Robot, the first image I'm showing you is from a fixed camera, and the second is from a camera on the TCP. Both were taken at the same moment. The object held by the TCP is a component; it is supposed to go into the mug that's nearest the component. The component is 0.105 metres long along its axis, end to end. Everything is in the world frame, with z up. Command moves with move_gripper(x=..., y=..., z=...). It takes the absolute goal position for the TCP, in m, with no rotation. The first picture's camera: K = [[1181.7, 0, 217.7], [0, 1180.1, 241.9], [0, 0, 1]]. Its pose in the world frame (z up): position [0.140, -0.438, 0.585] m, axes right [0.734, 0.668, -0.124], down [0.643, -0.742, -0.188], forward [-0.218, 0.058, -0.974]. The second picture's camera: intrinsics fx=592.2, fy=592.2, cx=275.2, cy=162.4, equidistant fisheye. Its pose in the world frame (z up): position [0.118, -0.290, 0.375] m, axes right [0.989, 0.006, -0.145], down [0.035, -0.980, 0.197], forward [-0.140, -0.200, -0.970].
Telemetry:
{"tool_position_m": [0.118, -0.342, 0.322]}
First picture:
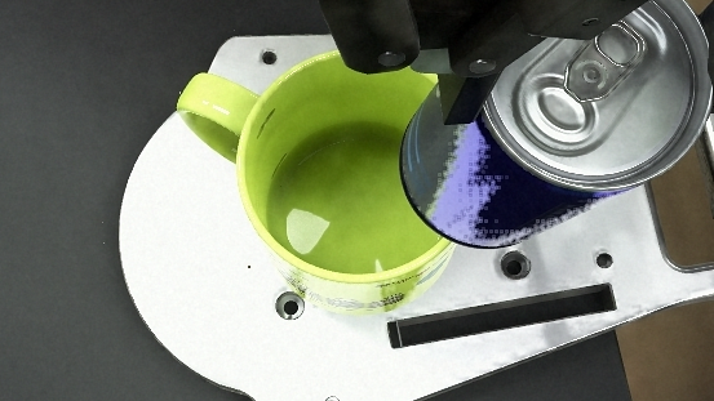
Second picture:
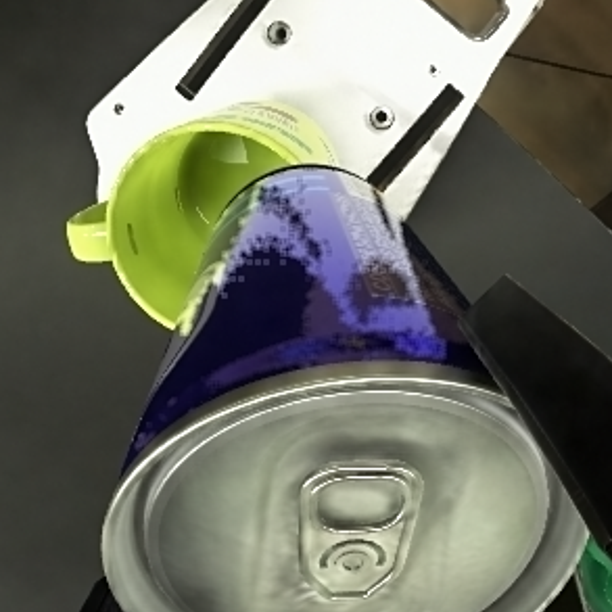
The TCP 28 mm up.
move_gripper(x=0.118, y=-0.342, z=0.350)
